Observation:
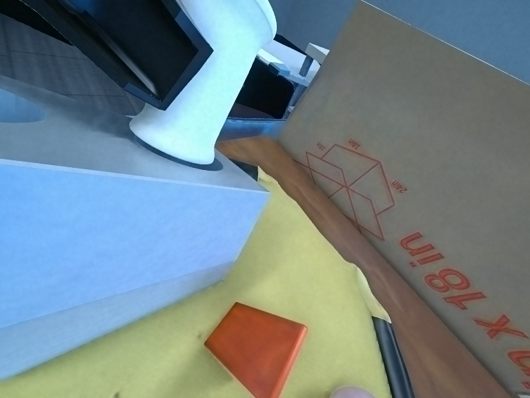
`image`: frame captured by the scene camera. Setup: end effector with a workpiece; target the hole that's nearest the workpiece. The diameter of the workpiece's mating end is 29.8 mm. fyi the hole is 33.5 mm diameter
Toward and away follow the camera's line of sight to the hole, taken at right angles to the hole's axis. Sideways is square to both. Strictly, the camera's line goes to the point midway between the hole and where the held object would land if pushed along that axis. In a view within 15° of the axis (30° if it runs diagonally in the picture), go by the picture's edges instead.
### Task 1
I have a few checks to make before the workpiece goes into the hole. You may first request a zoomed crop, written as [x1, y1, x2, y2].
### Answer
[20, 0, 310, 290]
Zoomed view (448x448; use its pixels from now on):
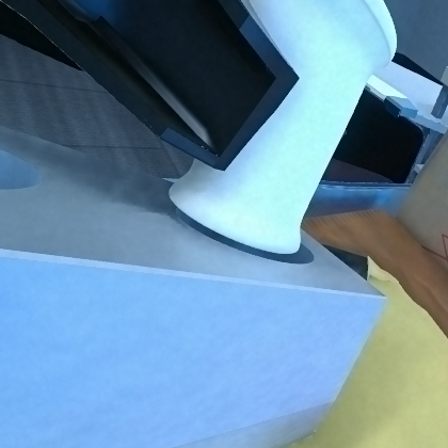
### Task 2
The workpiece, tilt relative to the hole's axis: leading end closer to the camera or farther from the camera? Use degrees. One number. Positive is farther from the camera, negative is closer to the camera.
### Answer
3
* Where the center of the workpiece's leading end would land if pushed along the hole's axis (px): (239,230)
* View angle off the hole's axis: 75 degrees
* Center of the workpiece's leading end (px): (241,221)
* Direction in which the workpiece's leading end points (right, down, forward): [-0.52, 0.79, 0.32]
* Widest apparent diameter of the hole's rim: 147 px
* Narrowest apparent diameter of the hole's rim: 34 px
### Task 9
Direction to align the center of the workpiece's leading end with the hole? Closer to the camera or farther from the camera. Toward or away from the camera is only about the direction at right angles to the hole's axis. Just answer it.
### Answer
Farther
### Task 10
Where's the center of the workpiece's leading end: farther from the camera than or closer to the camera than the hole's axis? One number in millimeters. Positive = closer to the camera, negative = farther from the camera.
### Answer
1.7
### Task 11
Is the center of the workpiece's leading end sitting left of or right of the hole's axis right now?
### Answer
Left
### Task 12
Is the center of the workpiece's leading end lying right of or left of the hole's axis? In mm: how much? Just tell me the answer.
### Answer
Left, 3.3 mm
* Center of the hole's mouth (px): (253,233)
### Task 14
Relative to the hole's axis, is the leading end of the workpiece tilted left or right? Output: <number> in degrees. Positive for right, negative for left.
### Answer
-4
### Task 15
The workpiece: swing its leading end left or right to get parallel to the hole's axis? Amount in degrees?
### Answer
Right, 4 degrees
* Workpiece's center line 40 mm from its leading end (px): (311,46)
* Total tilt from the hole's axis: 5 degrees
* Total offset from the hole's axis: 3.7 mm
